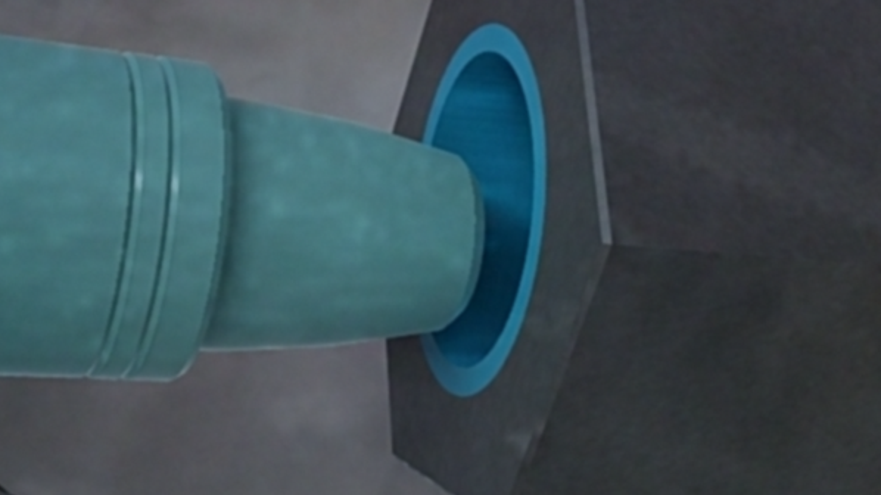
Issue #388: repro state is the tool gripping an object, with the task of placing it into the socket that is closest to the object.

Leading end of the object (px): (457, 243)
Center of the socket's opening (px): (472, 208)
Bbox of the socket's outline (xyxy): [419, 50, 534, 367]
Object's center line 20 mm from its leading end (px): (255, 225)
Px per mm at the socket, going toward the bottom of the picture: 10.1
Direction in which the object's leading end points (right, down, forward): [0.89, 0.11, 0.45]
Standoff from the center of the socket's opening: 1.8 mm
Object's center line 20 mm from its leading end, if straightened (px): (255, 228)
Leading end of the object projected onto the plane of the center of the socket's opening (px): (474, 244)
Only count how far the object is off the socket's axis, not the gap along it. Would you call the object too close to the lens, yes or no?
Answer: Yes
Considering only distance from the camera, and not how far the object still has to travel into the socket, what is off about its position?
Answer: It is too close to the camera
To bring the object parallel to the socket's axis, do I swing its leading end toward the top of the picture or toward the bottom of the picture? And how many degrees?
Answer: 1 degree up
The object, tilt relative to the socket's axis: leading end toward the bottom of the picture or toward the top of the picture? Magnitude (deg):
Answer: 1 degree down
